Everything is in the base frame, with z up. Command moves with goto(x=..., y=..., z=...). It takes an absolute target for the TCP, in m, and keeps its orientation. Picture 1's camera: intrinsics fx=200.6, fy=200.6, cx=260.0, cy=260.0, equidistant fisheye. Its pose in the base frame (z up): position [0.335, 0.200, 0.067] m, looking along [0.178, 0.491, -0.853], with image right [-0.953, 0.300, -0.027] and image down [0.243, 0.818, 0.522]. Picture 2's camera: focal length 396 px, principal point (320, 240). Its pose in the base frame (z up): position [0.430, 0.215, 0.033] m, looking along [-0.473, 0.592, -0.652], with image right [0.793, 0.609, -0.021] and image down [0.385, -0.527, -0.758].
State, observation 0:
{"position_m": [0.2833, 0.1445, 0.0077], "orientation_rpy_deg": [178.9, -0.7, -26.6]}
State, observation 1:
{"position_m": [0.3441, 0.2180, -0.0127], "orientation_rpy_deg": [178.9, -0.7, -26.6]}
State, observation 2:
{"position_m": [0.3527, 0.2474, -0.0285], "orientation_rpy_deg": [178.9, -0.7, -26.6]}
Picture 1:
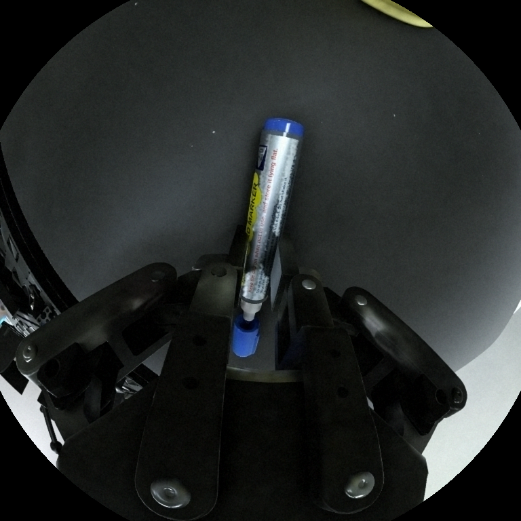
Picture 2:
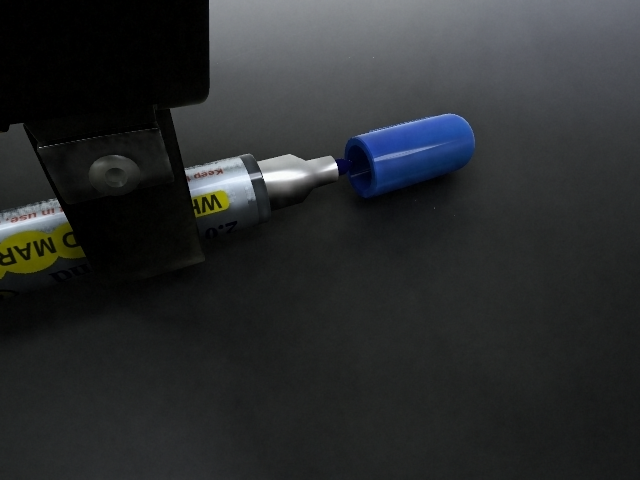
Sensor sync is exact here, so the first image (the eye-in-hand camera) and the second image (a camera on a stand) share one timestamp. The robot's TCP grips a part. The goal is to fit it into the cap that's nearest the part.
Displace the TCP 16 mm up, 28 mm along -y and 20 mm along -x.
goto(x=0.3327, y=0.2194, z=-0.0125)

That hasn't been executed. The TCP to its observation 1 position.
goto(x=0.3441, y=0.2180, z=-0.0127)

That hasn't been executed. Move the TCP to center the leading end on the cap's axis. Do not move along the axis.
goto(x=0.3529, y=0.2473, z=-0.0305)
